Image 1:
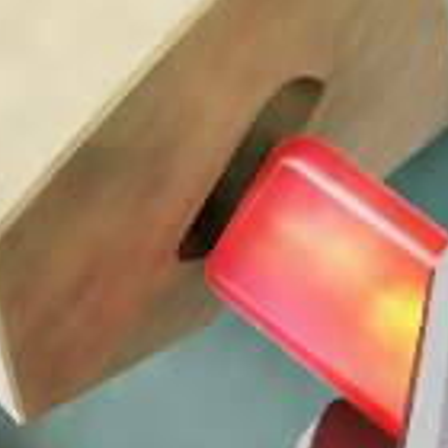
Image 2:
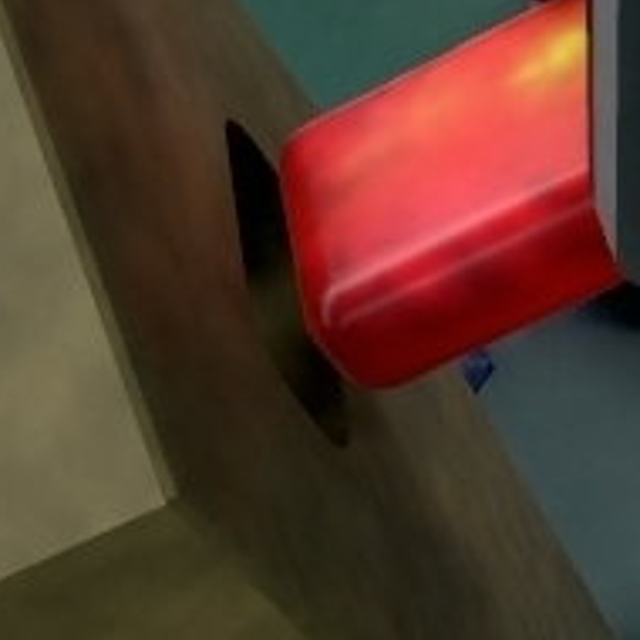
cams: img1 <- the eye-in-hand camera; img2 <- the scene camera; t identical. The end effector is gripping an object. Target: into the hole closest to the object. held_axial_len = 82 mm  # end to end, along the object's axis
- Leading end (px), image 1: (246, 201)
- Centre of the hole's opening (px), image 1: (249, 174)
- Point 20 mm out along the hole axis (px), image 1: (371, 280)
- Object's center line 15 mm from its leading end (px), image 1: (342, 278)
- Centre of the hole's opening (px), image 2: (285, 278)
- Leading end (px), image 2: (303, 273)
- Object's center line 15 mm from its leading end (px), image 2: (477, 187)
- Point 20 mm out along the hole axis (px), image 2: (512, 164)
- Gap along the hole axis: 2 mm
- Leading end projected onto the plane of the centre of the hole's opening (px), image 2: (278, 285)
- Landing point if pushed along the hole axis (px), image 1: (233, 190)
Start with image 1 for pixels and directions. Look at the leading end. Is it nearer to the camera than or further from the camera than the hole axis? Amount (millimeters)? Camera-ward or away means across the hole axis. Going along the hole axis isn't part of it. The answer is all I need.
0 mm
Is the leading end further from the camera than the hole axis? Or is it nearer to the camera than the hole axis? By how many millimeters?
0 mm
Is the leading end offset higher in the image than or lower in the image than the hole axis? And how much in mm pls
3 mm lower
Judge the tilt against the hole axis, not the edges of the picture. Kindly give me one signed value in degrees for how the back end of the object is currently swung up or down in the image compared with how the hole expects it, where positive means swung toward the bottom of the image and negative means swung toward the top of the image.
-2.7°
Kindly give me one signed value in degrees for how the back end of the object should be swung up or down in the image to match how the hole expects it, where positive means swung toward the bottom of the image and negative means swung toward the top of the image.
+2.7°
